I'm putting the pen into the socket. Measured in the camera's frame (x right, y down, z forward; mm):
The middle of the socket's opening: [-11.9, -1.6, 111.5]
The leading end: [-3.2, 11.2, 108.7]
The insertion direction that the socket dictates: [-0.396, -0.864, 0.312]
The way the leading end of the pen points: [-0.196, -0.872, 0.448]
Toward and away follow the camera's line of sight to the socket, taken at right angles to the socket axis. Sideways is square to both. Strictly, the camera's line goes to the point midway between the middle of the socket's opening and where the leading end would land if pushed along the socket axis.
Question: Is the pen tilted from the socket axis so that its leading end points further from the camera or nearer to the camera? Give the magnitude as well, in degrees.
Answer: Further, 8 degrees
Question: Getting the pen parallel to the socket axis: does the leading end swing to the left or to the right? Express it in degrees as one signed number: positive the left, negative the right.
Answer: 11
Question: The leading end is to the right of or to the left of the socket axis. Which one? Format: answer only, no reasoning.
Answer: Right
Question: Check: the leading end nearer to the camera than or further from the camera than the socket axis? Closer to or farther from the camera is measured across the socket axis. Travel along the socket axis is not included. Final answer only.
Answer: Further
